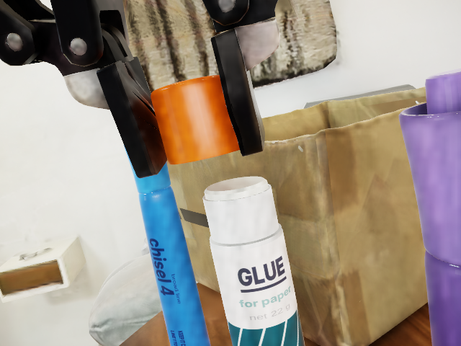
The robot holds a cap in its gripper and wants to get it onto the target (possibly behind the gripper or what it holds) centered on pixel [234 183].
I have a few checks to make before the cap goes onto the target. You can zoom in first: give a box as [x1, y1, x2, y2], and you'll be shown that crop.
[100, 70, 300, 270]
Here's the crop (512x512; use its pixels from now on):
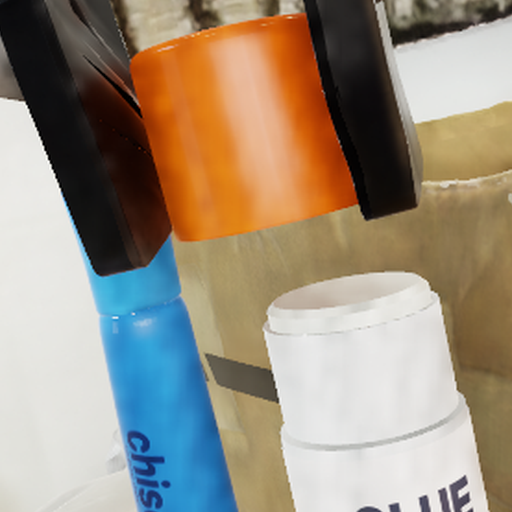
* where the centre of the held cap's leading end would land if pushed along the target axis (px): (292, 300)
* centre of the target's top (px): (344, 289)
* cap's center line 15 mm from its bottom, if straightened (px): (252, 109)
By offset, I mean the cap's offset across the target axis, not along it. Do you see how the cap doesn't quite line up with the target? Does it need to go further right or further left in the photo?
It needs to go further right.
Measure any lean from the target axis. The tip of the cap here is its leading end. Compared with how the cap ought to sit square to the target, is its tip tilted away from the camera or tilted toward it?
Toward it
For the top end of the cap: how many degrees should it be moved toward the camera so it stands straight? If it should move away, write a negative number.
+2°
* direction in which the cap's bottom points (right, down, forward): [0.22, 0.97, 0.13]
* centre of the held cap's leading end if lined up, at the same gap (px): (328, 207)
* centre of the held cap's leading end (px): (275, 218)
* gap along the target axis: 12 mm
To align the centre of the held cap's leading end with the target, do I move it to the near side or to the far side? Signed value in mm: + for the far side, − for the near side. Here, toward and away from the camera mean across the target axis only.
1
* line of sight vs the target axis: 79°
